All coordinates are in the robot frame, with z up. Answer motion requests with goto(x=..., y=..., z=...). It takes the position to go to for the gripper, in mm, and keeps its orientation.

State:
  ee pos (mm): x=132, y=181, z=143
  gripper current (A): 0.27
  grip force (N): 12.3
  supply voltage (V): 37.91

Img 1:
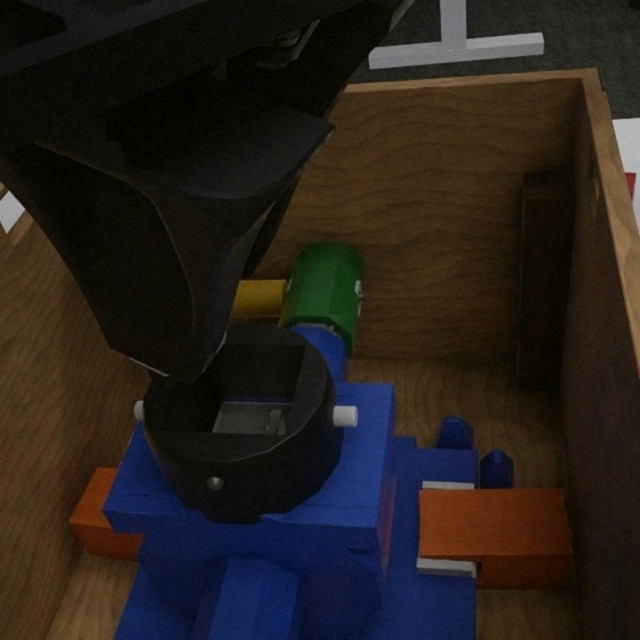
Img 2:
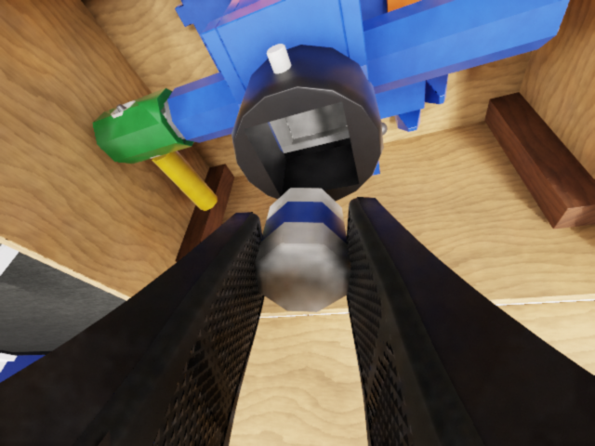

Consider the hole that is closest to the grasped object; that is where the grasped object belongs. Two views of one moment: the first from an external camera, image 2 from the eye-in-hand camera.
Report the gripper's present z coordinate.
143
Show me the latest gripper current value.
0.27 A
